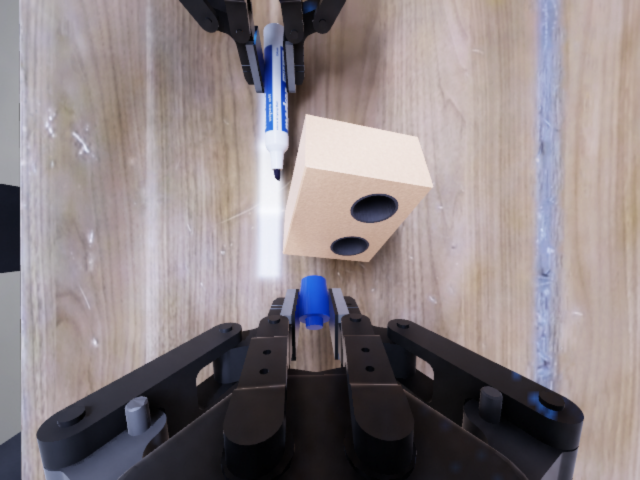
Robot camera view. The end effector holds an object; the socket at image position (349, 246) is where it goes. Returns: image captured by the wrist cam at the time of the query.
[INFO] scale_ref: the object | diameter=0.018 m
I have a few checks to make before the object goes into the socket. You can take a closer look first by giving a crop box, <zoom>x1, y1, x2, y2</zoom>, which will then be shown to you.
<zoom>250, 190, 400, 340</zoom>
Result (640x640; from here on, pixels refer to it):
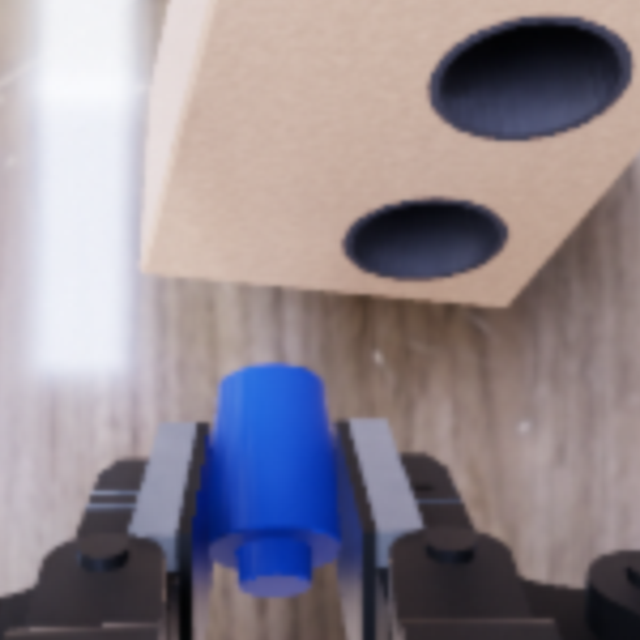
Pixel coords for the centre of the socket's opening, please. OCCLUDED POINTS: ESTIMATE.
(425, 241)
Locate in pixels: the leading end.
(271, 387)
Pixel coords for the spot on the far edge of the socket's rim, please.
(422, 276)
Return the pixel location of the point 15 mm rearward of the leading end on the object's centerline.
(273, 488)
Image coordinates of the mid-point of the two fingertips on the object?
(273, 510)
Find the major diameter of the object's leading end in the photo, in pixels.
109
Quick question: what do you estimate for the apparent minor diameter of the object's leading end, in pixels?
49
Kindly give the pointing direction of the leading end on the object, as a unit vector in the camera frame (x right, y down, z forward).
[-0.03, -0.82, 0.58]
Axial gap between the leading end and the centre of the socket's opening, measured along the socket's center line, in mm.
18.7 mm
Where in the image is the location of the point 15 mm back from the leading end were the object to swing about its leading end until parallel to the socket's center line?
(272, 490)
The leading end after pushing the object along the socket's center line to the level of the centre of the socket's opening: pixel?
(270, 272)
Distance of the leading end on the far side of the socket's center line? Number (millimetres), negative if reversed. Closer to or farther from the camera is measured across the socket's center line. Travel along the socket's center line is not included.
7.1
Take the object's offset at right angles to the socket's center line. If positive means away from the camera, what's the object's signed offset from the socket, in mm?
+7.1 mm
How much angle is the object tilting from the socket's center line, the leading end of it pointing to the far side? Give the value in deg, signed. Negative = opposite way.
4
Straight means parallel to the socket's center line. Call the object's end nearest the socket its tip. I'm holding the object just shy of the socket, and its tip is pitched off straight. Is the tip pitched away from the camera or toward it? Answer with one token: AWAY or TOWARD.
AWAY
